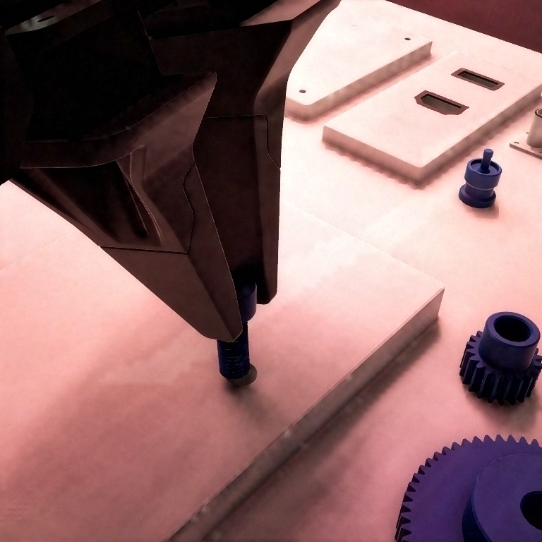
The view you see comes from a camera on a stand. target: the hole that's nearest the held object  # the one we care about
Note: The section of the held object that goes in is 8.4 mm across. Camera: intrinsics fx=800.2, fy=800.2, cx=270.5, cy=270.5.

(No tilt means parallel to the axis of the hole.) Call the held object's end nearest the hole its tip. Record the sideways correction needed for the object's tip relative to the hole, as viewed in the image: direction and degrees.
Left, 4°

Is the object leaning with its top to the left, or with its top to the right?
Top to the left

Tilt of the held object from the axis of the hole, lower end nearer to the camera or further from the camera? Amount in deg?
nearer, 3°

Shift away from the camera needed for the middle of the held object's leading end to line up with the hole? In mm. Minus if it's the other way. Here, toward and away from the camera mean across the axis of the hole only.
1.7

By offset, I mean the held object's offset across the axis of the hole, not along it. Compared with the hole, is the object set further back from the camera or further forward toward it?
Further forward

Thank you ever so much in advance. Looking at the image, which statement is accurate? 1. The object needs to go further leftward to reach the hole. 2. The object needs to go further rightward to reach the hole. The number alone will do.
2

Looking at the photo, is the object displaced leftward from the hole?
Yes

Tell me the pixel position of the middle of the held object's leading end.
(234, 369)

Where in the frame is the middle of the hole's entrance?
(240, 373)

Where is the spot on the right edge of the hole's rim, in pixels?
(257, 373)

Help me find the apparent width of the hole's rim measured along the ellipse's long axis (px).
33 px

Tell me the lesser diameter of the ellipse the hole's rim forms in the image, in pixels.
24 px

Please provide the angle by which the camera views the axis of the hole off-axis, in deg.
44°

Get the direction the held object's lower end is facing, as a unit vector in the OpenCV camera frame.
[0.00, 0.81, 0.58]

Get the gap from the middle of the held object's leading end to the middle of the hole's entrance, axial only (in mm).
2.9 mm

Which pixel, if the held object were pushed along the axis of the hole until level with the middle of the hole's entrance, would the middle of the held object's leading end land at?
(234, 377)

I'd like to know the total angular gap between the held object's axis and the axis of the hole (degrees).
5°
